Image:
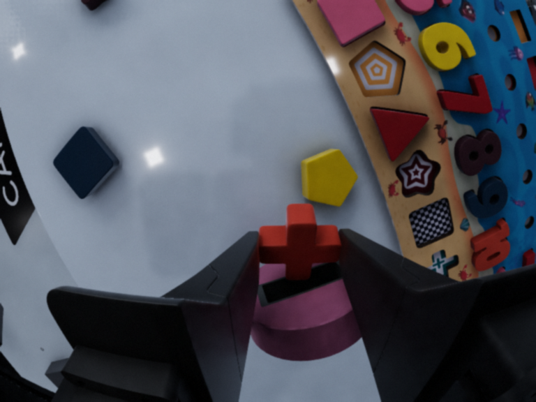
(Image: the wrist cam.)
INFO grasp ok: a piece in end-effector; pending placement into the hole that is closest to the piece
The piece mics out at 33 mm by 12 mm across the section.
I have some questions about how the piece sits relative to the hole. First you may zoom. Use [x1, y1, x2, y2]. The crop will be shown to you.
[230, 150, 420, 340]
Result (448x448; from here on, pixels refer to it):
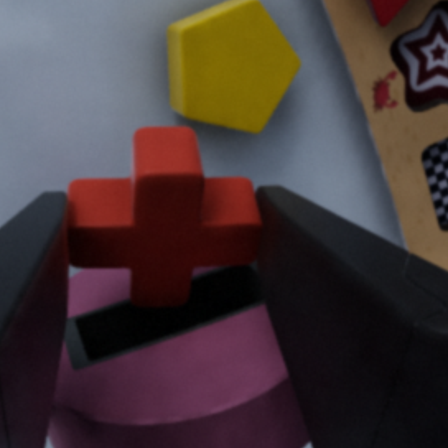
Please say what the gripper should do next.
Swing the piece's tail end 12° left and 21° farther from the camera, pivoting on its leading end. Turn it 15° counterclockwise, as seen from its tail end. Move the piece 1.9 mm right and 4.1 mm closer to the camera. Then slide it straight in.
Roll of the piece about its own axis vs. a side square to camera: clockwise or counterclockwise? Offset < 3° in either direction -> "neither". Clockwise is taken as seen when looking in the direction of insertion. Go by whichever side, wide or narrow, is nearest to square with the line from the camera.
counterclockwise
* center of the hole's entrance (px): (173,308)
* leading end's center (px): (157,283)
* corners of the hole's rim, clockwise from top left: (74,319), (245,261), (278,294), (88,361)
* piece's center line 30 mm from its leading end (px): (166,162)
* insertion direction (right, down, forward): [0.25, 0.93, 0.26]
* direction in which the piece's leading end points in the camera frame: [0.02, 0.81, 0.59]
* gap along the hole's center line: 3.8 mm
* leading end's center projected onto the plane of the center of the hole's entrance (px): (161,300)
